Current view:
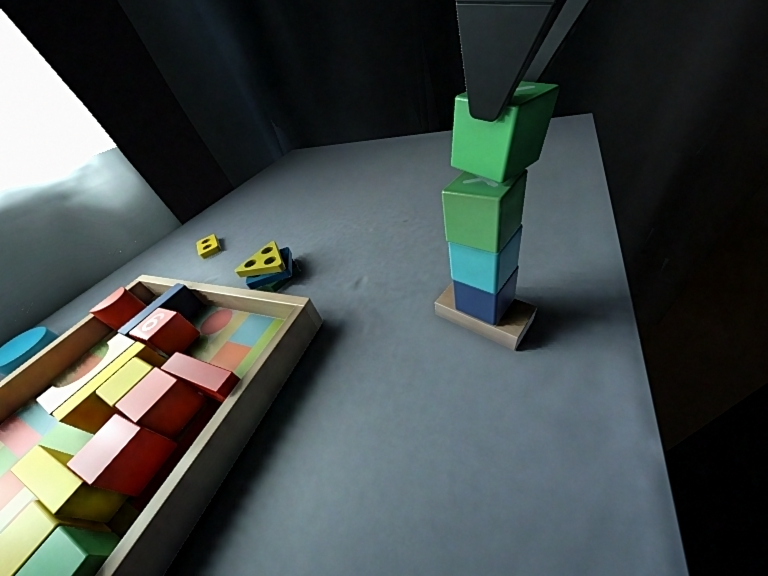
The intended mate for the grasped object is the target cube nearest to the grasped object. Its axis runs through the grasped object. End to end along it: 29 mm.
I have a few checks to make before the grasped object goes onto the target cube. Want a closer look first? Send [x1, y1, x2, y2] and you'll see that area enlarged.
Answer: [380, 60, 590, 270]
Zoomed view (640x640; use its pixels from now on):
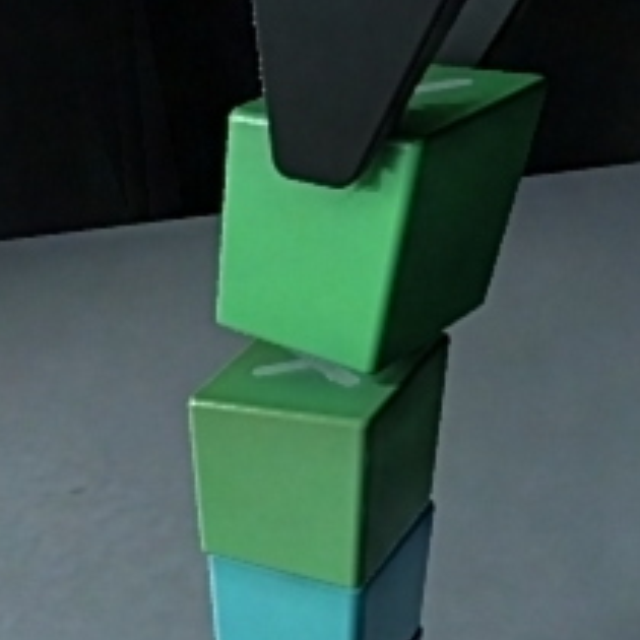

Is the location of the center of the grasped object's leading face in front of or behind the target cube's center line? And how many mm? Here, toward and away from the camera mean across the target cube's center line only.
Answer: Behind, 10.2 mm

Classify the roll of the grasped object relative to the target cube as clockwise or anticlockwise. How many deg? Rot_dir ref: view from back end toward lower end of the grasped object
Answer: Clockwise, 10 degrees

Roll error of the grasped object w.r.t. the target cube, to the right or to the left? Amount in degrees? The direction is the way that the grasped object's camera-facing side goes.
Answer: Left, 10 degrees

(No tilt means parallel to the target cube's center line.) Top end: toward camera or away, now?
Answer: toward

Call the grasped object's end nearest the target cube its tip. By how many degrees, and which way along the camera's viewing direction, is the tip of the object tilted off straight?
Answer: 2° away from the camera

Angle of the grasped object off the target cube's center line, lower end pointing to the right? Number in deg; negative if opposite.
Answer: -7

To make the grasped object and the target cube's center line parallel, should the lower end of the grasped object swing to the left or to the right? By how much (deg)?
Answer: Right, 7 degrees

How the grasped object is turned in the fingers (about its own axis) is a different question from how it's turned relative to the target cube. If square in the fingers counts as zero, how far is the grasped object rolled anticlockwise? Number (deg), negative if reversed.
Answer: -11

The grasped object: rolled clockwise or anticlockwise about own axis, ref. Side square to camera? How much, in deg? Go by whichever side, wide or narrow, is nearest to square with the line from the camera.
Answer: Clockwise, 31 degrees
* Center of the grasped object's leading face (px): (346, 315)
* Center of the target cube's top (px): (317, 363)
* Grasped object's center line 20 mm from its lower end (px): (372, 172)
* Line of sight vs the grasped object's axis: 66 degrees
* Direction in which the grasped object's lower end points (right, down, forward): [0.11, 0.67, 0.73]
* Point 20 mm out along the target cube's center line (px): (319, 221)
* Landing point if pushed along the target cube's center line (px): (346, 332)
